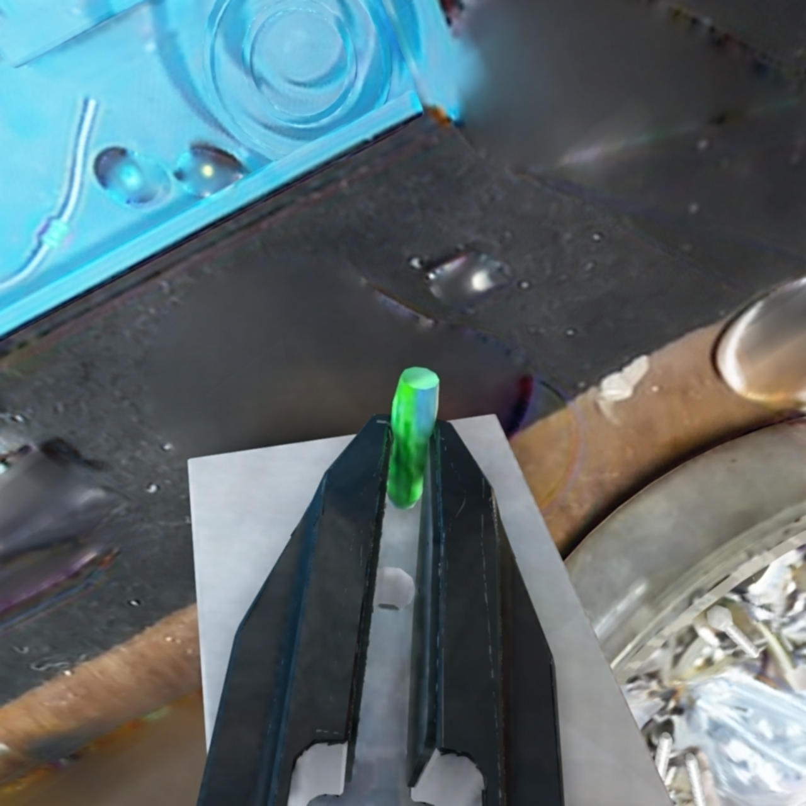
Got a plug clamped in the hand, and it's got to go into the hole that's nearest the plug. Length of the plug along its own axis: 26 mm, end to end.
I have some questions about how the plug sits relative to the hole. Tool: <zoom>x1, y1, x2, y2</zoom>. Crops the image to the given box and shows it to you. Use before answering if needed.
<zoom>200, 280, 550, 630</zoom>
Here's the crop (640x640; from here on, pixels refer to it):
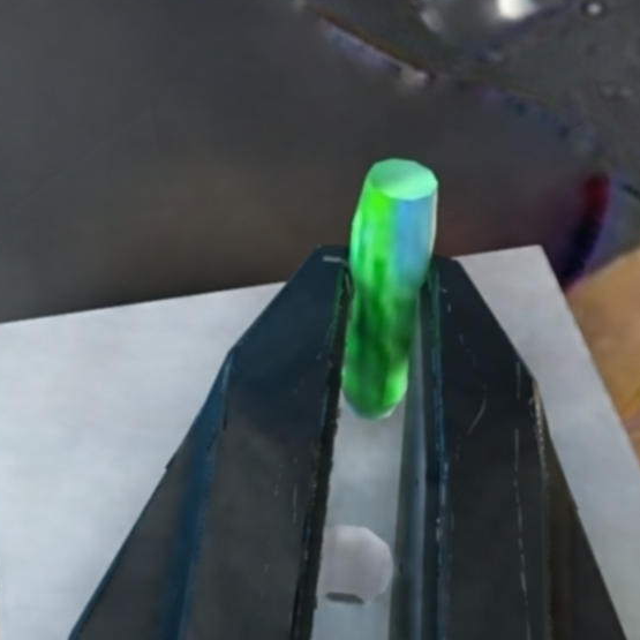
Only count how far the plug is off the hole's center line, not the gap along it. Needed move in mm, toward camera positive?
4.9 mm
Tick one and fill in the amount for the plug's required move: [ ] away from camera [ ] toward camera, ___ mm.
Toward camera, 4.9 mm
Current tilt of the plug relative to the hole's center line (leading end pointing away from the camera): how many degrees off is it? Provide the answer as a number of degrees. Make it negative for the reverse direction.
-10.0
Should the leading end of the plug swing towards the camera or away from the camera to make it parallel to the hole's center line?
Away
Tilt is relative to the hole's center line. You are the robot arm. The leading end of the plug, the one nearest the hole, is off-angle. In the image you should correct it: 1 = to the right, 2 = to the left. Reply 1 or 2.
1
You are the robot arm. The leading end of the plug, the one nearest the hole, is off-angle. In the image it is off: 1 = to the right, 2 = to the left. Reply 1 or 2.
2
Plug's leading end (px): (369, 401)
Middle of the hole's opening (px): (349, 563)
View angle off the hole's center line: 27.9°
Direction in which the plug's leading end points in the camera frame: [-0.12, 0.79, 0.60]
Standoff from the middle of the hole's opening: 23.0 mm
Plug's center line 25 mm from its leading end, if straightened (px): (392, 225)
